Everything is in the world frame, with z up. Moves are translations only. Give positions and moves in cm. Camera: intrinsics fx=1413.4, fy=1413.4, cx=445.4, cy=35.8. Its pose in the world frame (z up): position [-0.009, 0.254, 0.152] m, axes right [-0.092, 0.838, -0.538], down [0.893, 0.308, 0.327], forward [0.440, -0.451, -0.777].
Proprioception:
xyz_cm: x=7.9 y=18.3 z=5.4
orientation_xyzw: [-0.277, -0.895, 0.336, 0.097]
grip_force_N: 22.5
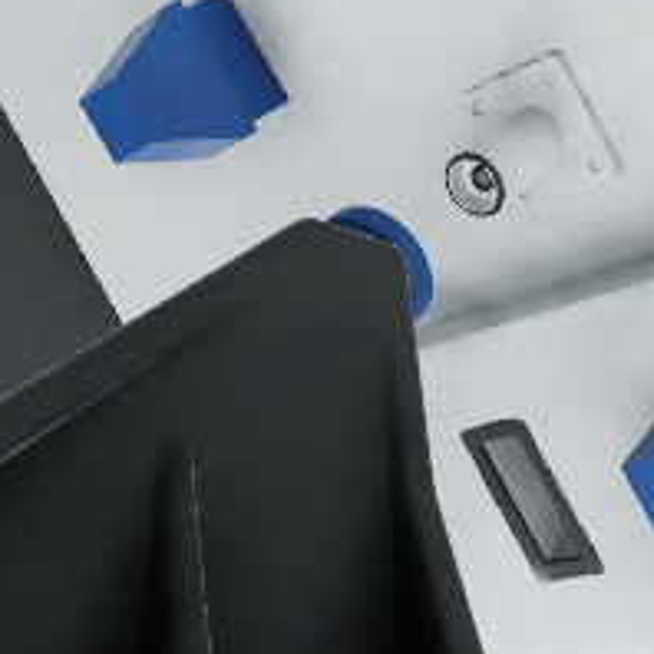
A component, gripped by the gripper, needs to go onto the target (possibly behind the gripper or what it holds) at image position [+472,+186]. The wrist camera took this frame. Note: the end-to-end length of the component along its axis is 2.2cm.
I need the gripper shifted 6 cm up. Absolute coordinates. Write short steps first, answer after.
Now at x=7.9 y=18.3 z=5.4
Move by x=0.0 y=0.0 z=6.0
x: 7.9 + 0.0 = 7.9
y: 18.3 + 0.0 = 18.3
z: 5.4 + 6.0 = 11.4
Answer: x=7.9 y=18.3 z=11.4
